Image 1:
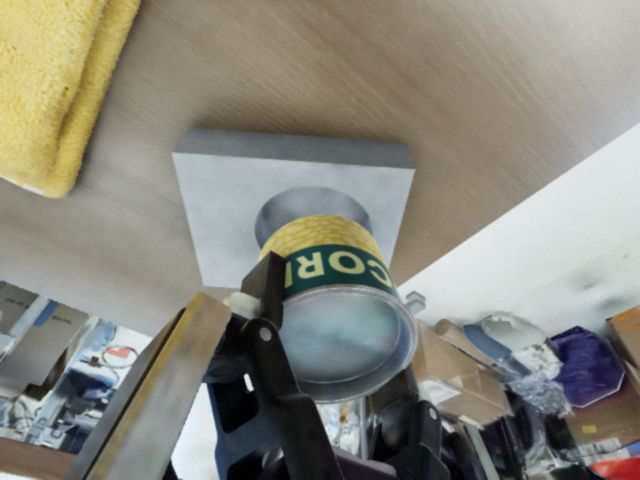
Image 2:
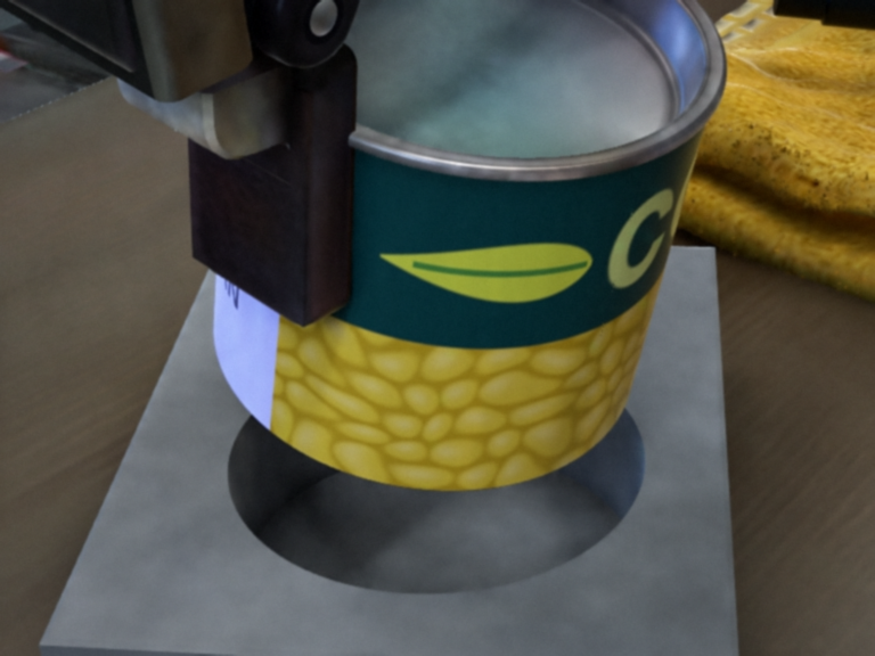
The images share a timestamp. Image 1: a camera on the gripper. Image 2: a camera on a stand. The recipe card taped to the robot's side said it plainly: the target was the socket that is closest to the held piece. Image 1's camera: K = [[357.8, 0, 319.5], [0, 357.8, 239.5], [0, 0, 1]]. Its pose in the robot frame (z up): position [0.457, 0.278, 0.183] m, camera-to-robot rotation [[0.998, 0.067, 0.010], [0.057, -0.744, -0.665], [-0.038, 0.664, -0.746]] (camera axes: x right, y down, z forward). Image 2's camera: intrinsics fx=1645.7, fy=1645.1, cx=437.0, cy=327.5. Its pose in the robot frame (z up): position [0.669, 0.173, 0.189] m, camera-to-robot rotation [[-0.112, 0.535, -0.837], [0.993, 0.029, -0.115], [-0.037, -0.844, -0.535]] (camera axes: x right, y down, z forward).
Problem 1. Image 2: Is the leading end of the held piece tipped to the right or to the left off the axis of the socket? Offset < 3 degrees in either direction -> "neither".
Left
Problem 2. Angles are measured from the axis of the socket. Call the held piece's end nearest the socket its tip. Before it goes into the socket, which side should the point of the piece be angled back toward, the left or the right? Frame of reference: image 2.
It should be angled back toward the right.
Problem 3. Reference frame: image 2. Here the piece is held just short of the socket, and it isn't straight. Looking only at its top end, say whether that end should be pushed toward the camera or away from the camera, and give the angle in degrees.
Away from the camera, 9°
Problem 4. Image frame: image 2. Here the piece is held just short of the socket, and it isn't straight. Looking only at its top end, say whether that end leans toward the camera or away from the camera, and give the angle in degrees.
Toward the camera, 9°
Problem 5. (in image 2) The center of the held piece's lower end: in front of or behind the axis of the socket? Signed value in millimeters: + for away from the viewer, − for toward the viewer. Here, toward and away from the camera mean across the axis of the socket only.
-5
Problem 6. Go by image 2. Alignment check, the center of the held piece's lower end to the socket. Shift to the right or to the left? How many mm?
1 mm right
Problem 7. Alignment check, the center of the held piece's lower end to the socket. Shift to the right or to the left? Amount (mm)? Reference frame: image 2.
1 mm right
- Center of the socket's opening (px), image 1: (313, 235)
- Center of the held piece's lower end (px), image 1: (319, 268)
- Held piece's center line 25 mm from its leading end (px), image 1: (325, 300)
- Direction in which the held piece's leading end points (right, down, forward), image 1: [-0.11, -0.52, 0.85]
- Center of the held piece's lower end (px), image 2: (425, 338)
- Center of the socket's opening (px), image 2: (435, 454)
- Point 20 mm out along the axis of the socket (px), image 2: (431, 351)
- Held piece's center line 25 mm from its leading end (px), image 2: (446, 208)
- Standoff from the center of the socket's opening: 25 mm
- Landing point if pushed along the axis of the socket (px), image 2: (431, 471)
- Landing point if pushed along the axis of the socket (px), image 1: (321, 236)
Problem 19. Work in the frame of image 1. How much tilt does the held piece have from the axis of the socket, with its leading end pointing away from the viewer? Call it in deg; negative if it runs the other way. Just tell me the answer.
10
